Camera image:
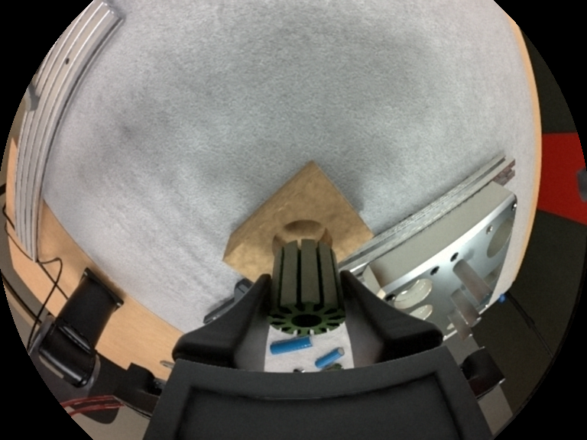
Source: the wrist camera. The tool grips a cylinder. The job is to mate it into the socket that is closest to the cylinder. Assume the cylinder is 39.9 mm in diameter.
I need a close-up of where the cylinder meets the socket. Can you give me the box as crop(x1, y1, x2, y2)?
crop(170, 150, 370, 350)
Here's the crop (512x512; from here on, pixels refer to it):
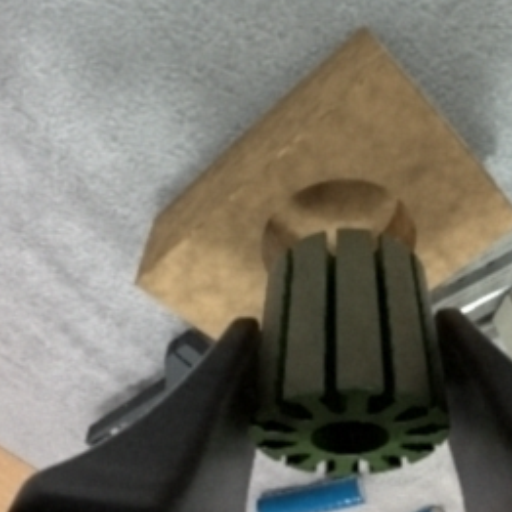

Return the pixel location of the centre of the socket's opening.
[339, 247]

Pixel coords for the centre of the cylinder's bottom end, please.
[346, 287]

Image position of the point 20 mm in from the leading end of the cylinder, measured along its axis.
[348, 351]

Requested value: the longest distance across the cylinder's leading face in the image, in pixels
159

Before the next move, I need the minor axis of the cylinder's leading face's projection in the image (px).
109

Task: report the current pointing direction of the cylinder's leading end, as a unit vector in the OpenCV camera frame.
[0.02, -0.57, 0.82]

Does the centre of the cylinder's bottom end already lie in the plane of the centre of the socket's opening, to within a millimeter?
no

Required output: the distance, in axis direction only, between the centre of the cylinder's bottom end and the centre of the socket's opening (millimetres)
19.1

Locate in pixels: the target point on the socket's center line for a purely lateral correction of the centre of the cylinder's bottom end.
[348, 292]

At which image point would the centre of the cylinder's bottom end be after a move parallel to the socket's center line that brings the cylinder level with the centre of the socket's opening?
[338, 242]

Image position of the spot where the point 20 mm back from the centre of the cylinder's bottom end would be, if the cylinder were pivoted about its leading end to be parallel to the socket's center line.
[358, 345]

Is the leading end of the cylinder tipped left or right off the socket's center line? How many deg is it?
7° right

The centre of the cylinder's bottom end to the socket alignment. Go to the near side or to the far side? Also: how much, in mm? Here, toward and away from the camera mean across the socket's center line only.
1.9 mm to the far side

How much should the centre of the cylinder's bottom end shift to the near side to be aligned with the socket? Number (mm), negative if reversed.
-1.9

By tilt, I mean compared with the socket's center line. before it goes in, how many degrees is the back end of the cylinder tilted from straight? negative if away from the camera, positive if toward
-5°

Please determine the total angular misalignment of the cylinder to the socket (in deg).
8
